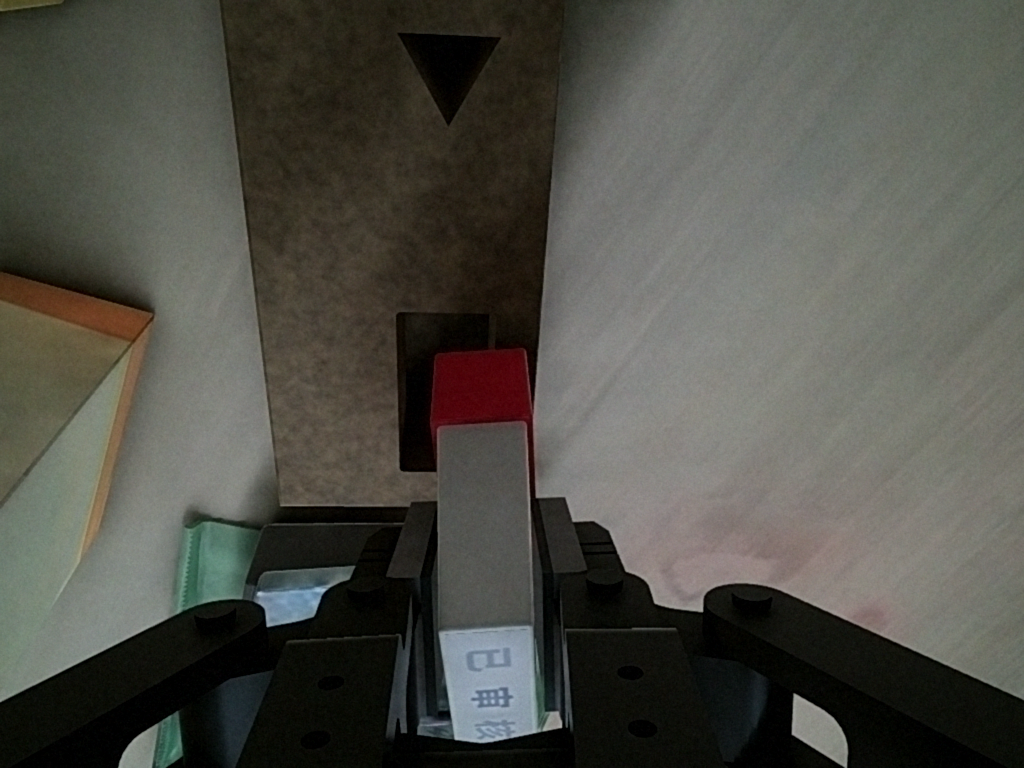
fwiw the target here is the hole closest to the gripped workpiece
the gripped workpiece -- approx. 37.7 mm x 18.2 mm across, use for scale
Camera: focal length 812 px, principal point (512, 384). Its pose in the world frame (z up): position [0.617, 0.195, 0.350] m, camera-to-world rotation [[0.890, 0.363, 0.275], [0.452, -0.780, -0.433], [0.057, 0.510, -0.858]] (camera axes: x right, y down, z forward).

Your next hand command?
Swing the gripped workpiece's back end 5° towards the camera, pivoting on its leading end. Twist it 6° clockwise, as seen from its back end. Move the gripped workpiece 8 mm left and 4 mm towards the camera. Then slide it straight in.
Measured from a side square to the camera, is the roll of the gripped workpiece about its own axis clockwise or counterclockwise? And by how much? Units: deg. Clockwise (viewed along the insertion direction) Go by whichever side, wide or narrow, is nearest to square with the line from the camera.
3° counterclockwise
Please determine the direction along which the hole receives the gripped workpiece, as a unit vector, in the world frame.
[0.00, 0.00, -1.00]
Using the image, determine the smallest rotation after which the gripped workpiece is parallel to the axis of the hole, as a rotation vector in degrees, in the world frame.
[-5, -1, 0]
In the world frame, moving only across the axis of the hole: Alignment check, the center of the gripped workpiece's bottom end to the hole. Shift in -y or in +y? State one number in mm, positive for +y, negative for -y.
0
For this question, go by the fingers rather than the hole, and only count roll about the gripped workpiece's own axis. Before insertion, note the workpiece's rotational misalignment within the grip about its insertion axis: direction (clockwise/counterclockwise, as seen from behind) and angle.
Counterclockwise, 2°
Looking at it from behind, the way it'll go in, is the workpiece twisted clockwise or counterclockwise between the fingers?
counterclockwise
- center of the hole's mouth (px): (445, 397)
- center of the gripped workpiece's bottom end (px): (486, 424)
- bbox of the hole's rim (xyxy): [395, 311, 496, 472]
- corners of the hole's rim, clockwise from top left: (395, 311), (496, 313), (489, 472), (399, 471)
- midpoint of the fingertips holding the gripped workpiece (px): (489, 563)
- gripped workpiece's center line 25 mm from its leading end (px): (488, 507)
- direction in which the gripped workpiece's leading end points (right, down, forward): [-0.04, -0.58, 0.81]
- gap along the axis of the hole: 5 mm
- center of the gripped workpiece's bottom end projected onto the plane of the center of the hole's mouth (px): (485, 411)
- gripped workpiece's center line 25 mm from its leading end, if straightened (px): (490, 499)
